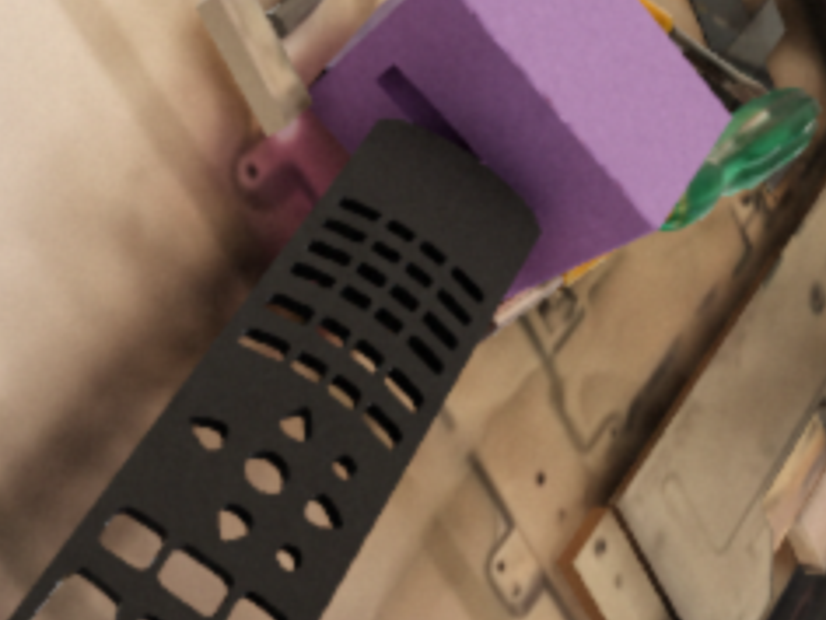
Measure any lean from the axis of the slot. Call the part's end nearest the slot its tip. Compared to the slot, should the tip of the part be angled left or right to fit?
Right.

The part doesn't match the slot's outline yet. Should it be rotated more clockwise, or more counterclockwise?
It should be rotated more clockwise.

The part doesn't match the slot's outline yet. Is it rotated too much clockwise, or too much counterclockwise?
It's rotated too much counterclockwise.

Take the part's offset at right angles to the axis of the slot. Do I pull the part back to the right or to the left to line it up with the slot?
left

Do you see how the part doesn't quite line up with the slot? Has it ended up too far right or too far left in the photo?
It's ended up too far right.

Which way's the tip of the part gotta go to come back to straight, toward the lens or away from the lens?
Toward
